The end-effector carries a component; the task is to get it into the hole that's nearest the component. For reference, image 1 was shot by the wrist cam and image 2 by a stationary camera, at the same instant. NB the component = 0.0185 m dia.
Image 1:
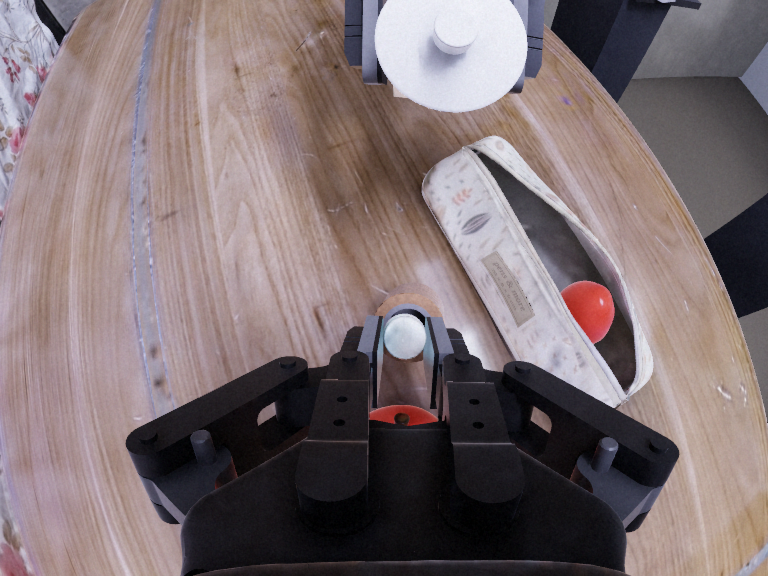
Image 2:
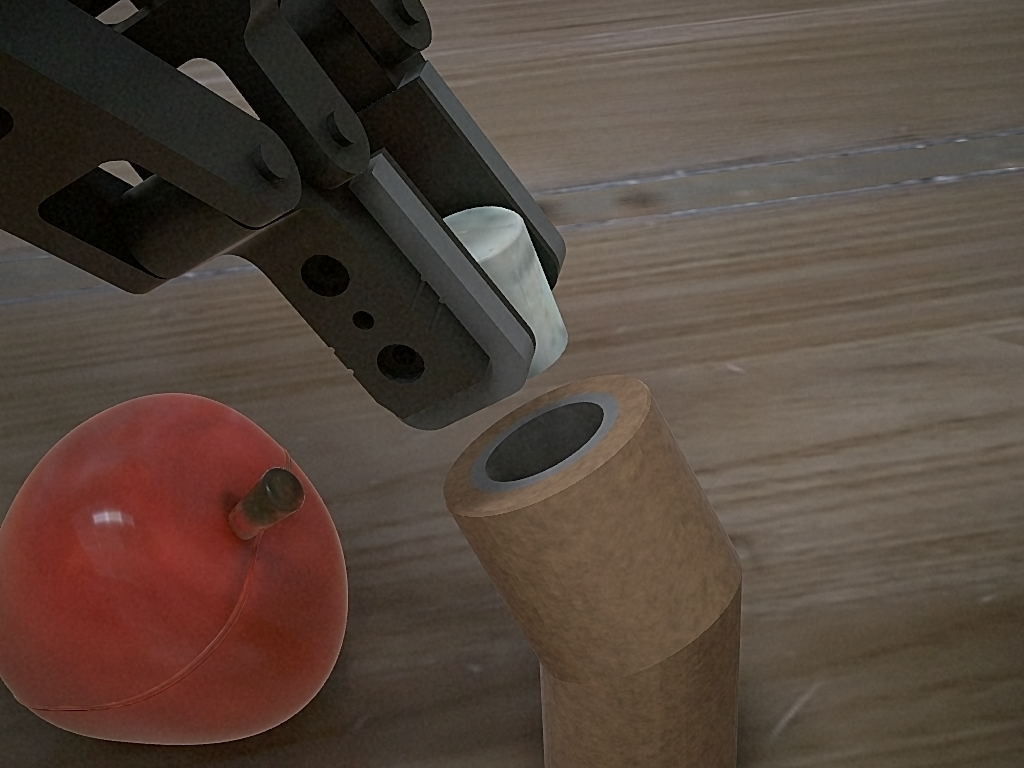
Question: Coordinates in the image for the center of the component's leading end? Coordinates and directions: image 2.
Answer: (505, 351)
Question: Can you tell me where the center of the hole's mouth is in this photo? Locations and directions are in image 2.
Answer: (544, 441)
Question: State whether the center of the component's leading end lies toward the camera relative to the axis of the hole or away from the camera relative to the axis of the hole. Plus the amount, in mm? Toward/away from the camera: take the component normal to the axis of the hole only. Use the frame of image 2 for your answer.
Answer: 0 mm
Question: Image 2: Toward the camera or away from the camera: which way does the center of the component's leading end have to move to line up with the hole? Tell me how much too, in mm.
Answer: 0 mm
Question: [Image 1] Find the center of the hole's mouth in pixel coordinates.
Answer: (408, 329)
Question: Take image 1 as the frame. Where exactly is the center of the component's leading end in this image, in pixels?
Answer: (404, 335)
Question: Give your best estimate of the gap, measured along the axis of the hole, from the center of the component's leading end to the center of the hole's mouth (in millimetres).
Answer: 15 mm
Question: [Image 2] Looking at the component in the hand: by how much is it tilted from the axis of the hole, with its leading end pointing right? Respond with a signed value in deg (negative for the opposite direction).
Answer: -9
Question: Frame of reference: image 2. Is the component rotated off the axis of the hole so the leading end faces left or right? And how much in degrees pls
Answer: left, 9°
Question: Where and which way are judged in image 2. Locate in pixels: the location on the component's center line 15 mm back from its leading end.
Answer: (476, 264)
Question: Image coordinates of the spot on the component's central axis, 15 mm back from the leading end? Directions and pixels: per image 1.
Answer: (404, 337)
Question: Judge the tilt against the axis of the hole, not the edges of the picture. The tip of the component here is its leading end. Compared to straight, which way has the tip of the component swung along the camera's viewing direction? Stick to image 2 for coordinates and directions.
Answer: Away from the camera
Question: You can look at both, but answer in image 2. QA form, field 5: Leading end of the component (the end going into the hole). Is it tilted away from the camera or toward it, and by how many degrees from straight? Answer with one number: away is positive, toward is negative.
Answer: 12°
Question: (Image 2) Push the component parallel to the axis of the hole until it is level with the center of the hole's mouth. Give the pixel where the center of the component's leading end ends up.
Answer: (554, 436)
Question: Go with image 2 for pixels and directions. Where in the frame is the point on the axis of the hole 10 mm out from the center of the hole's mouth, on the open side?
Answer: (512, 386)
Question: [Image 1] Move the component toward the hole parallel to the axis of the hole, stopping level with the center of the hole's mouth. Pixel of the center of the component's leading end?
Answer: (407, 325)
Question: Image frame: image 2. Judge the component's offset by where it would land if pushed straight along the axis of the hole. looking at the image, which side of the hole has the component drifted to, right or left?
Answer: right
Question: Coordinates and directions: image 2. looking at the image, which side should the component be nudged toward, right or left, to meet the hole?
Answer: left
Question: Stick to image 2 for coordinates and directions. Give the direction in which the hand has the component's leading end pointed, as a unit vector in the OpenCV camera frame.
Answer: [0.27, 0.80, 0.53]
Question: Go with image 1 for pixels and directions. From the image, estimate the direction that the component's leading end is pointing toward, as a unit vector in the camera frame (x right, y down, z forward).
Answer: [0.04, 0.07, 1.00]
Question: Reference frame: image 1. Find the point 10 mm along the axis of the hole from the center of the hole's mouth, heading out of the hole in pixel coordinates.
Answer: (406, 335)
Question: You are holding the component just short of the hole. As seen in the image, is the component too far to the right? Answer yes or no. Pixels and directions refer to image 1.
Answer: No
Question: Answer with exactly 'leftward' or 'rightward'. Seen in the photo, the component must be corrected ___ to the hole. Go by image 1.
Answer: rightward
